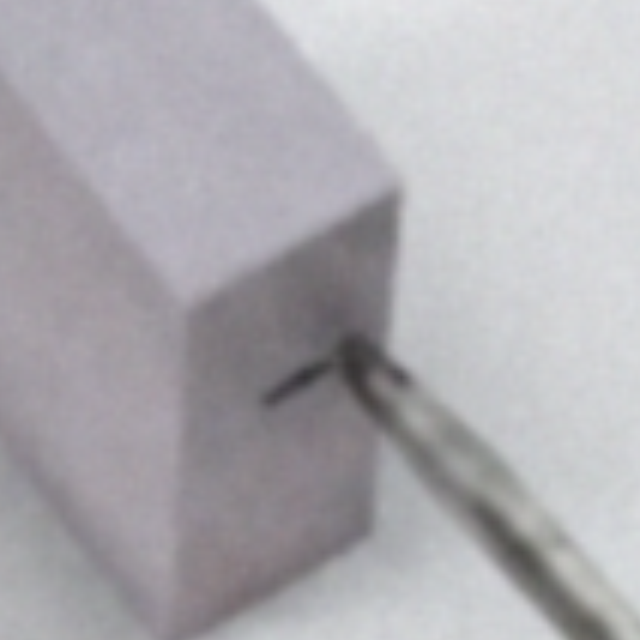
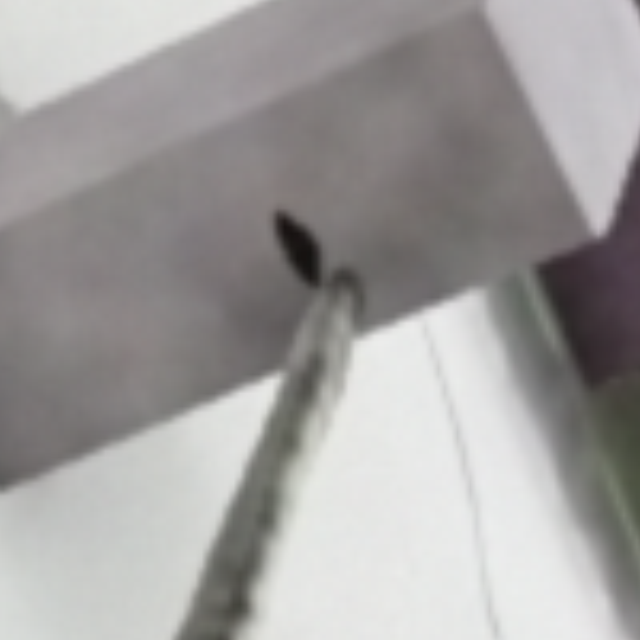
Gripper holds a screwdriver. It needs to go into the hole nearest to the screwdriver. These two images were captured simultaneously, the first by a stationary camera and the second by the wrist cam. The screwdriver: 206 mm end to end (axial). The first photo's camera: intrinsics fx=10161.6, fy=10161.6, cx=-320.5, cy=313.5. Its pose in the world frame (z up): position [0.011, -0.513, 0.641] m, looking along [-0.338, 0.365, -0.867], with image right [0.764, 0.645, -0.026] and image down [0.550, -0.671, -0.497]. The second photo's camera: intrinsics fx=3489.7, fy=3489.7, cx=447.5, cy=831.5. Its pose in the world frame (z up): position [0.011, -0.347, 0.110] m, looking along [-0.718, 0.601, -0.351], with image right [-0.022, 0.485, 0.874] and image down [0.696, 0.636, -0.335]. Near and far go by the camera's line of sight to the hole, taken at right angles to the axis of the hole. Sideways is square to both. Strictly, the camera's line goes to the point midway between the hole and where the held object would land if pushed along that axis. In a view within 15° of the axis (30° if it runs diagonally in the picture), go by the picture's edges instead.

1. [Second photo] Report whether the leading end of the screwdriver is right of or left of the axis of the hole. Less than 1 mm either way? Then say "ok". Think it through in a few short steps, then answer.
Leading end at [353, 276], hole at [300, 248]
Gap along the axis ≈ 0.4 mm
Pushed straight in, it lands at [354, 274]
Its miss has a component of 59.8 px right
Scale that way ≈ 14.5 px/mm
Offset = 59.8 / 14.5 = 4.1 mm
=> Right
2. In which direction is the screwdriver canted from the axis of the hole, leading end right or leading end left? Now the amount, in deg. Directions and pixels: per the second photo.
3 degrees left
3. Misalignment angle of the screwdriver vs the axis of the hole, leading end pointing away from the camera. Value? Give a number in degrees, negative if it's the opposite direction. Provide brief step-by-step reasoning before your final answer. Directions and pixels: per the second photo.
If it were straight, the screwdriver would be seen about 23° from end-on
It's seen about 25° from end-on
Its rear end leans 25 - 23 = 2° farther from the camera, so its leading end points closer to the camera
=> -2
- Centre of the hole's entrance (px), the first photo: [299, 380]
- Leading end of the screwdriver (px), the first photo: [343, 344]
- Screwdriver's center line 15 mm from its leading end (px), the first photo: [481, 494]
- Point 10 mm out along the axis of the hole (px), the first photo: [383, 486]
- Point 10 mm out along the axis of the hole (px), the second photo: [271, 299]
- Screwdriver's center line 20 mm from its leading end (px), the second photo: [306, 403]
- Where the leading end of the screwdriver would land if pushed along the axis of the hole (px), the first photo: [339, 339]
